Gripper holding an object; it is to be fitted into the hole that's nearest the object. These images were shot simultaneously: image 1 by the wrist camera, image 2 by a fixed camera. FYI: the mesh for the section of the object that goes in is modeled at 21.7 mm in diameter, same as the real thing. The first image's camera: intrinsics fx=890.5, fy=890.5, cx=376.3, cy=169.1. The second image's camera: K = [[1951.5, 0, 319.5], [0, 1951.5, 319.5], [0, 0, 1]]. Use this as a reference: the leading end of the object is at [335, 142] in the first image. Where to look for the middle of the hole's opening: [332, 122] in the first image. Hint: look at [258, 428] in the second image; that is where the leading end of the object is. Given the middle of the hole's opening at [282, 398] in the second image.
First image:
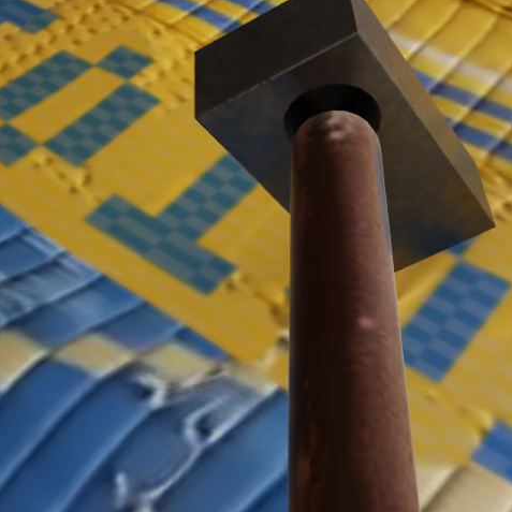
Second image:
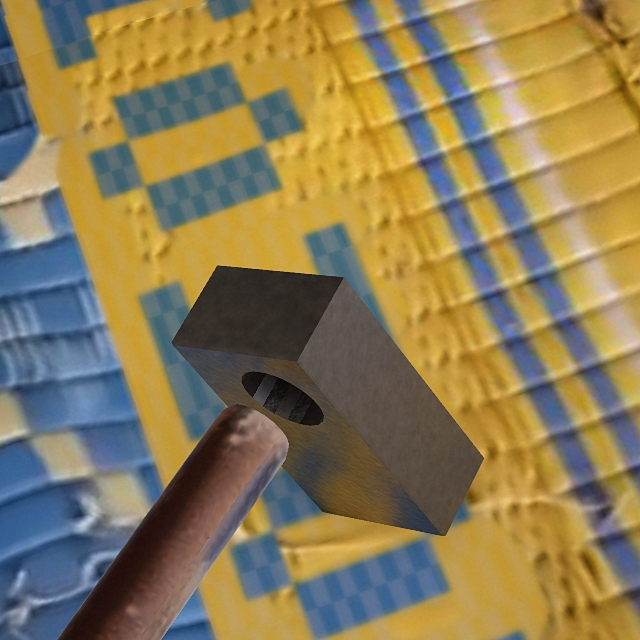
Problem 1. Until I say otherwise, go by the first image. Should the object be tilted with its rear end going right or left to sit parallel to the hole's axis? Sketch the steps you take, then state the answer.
Leading end at [335, 142]
50 mm back along its center line: [343, 296]
If it were straight, that would be at [362, 305]
The difference has a component of 17.7 px left
At about 4.85 px/mm, that's 17.7 / 4.85 = 3.6 mm
Its rear end leans asin(3.6 / 50) = 4° that way, so its leading end points right
Answer: right

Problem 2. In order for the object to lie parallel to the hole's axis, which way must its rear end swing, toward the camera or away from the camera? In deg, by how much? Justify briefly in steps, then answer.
If it were straight, the object would be seen about 43° from end-on
It's seen about 39° from end-on
Its rear end leans 43 - 39 = 4° toward the camera, so its leading end points away from the camera
Answer: away, 4°

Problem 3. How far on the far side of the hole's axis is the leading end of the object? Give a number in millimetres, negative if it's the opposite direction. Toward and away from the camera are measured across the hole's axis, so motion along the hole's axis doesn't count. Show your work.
The first image: leading end at [335, 142], hole at [332, 122]
The second image: leading end at [258, 428], hole at [282, 398]
Let g be the gap along the axis, d the offset away from the first image's camera, and s the offset to the right in the first image
s ≈ -0.1 mm
In the first image it looks 5.1 mm out along the axis: 0.67 g + 0.74 d = 5.1
In the second image it looks 10.3 mm out along the axis: 0.93 g + 0.34 d - 0.14 s = 10.3
Solving: g = 12.8 mm, d = -4.7 mm
Answer: -4.7

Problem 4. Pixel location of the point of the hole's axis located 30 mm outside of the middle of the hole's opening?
[346, 205]

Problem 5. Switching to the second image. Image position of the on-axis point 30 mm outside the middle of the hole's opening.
[232, 488]

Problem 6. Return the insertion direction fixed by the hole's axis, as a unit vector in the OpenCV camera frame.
[0.45, -0.80, 0.41]

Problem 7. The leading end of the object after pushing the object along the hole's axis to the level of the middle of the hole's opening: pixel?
[279, 390]

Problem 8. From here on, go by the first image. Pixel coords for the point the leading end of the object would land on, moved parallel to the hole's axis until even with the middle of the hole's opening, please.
[329, 108]

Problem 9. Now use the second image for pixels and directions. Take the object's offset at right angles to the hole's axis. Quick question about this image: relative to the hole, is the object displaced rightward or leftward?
It's displaced leftward.
